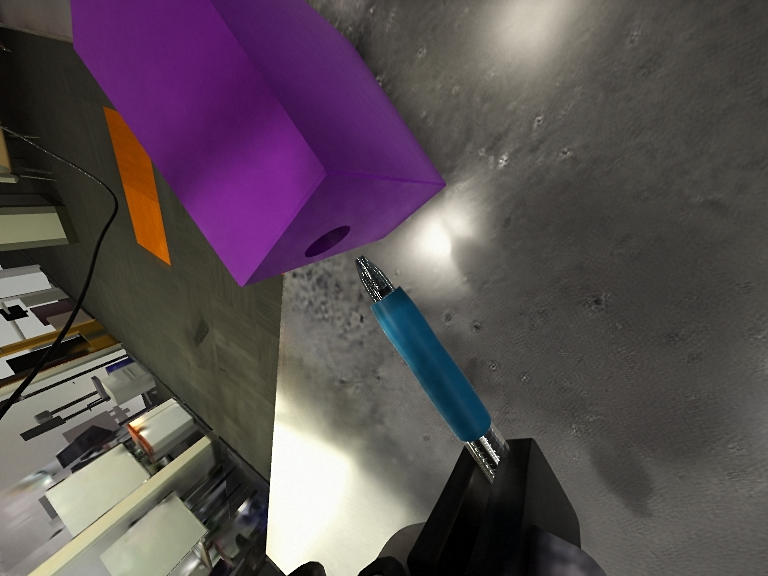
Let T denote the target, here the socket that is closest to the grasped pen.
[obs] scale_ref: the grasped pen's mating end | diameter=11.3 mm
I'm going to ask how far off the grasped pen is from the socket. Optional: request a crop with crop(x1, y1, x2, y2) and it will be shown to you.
crop(260, 180, 480, 400)
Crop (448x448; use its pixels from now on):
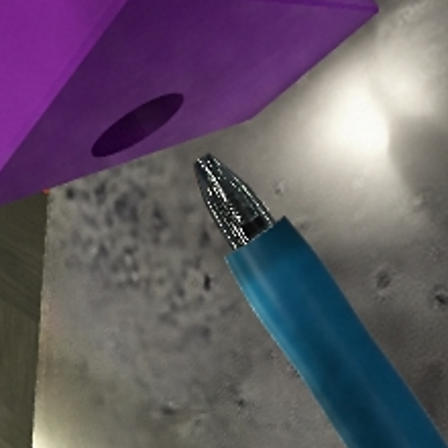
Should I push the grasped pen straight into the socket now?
No. Move the grasped pen 4.2 mm left and 2.1 mm closer to the camera. Then guide it straight in.
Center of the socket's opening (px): (139, 126)
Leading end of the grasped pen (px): (201, 159)
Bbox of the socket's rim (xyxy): [91, 92, 184, 157]
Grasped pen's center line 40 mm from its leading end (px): (373, 410)
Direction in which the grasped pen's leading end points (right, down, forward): [-0.56, -0.83, -0.01]
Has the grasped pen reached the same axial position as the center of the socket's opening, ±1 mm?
No
